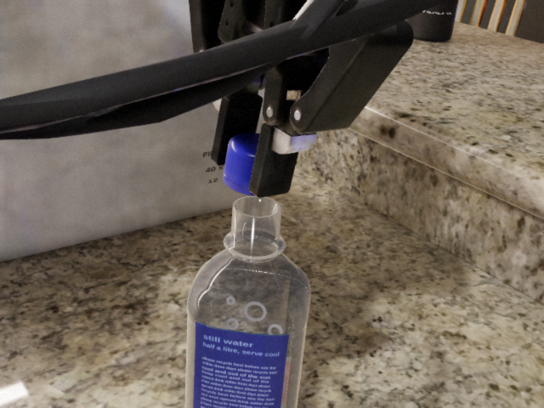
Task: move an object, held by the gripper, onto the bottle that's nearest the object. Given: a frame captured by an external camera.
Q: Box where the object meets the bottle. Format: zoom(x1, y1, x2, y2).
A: zoom(190, 140, 300, 250)
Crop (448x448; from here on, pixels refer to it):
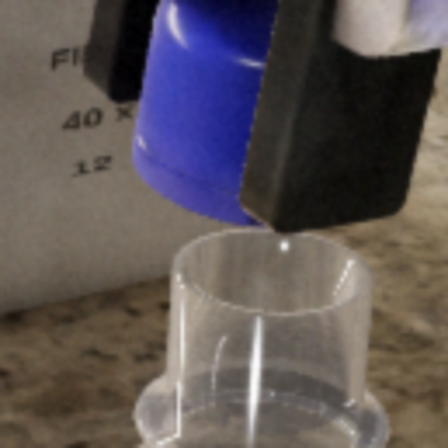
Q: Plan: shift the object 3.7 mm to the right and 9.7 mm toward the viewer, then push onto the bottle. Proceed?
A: Not yet. Swing the object's rear end 5° to the left and 3° away from the viewer, pivoting on its leading end. Then make that move, and slide it straight on.
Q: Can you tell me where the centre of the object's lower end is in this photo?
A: (251, 171)
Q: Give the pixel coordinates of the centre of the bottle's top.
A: (273, 272)
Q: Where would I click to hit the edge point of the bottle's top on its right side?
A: (375, 279)
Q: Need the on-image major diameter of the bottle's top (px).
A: 202
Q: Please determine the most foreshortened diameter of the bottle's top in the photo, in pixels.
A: 90
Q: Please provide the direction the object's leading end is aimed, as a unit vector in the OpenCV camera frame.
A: [-0.17, 0.86, 0.47]
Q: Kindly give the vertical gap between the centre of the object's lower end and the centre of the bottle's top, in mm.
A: 9.2
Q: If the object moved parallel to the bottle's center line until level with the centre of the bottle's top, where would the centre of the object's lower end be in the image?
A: (246, 236)
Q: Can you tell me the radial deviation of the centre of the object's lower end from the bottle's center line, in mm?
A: 10.4
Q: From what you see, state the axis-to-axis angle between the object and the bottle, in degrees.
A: 6
